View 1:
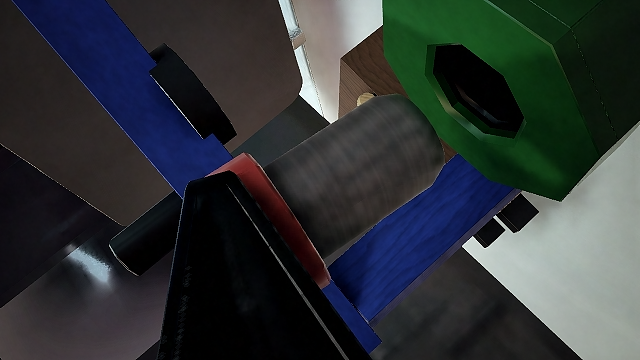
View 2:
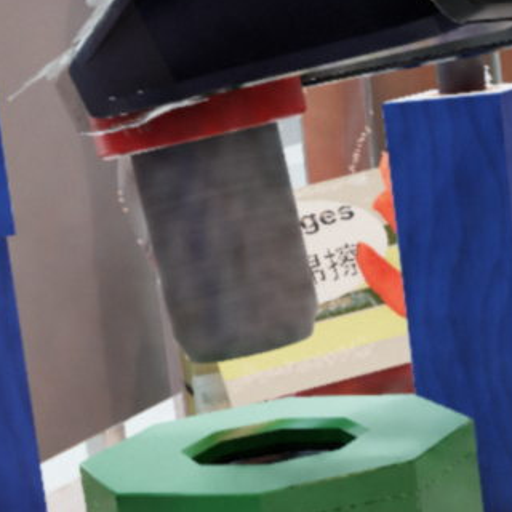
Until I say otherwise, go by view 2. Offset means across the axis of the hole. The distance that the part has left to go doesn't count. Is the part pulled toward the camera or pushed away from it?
pushed
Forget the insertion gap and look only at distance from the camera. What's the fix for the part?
Move it toward the camera.
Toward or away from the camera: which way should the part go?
Toward the camera
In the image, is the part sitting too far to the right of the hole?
No
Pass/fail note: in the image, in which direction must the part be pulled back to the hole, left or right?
Right
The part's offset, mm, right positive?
-2 mm
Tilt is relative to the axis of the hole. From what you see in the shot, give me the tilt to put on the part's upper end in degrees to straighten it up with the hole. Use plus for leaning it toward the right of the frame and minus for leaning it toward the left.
5.7°
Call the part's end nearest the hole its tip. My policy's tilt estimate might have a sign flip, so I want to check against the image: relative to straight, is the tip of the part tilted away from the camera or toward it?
The tip is tilted toward the camera.
